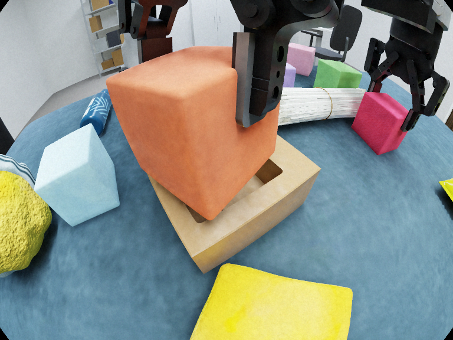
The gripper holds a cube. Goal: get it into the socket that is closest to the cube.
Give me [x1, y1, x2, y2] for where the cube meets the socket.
[70, 0, 350, 280]
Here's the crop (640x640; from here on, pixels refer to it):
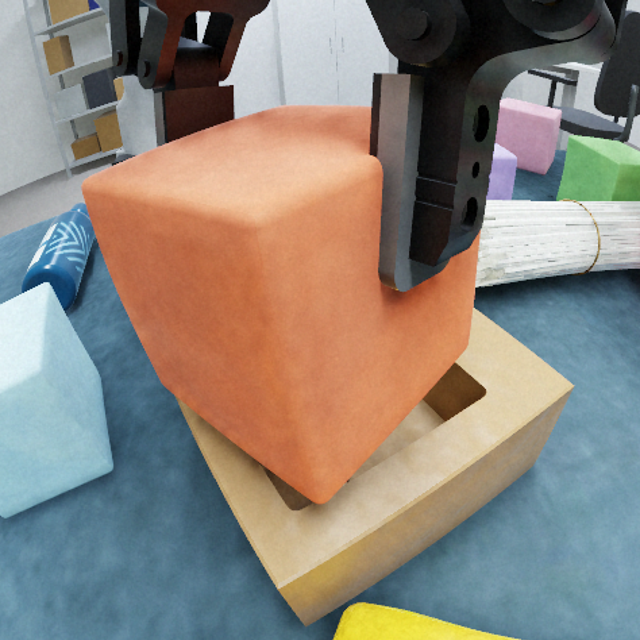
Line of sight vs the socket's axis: 44 degrees
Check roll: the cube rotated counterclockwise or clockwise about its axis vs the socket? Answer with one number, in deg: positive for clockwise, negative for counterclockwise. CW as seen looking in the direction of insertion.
-17
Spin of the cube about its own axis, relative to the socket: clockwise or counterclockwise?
Counterclockwise
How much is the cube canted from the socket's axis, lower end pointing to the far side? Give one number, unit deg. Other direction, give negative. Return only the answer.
-3
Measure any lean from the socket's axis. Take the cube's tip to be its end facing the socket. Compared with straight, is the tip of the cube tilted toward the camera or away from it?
The tip is tilted 3° toward the camera.
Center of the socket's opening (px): (334, 373)
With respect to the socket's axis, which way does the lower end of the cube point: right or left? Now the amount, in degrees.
Right, 2 degrees
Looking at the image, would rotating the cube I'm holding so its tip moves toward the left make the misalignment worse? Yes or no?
No
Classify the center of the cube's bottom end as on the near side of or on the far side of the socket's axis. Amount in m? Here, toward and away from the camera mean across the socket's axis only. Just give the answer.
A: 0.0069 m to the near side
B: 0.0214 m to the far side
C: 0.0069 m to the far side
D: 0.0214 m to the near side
A
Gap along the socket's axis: 0.0111 m
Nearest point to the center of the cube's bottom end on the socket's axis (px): (332, 349)
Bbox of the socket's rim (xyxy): [197, 284, 490, 515]
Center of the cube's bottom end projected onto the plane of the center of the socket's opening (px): (316, 391)
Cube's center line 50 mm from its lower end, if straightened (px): (292, 216)
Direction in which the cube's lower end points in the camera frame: [0.06, 0.70, 0.72]
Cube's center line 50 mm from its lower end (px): (287, 213)
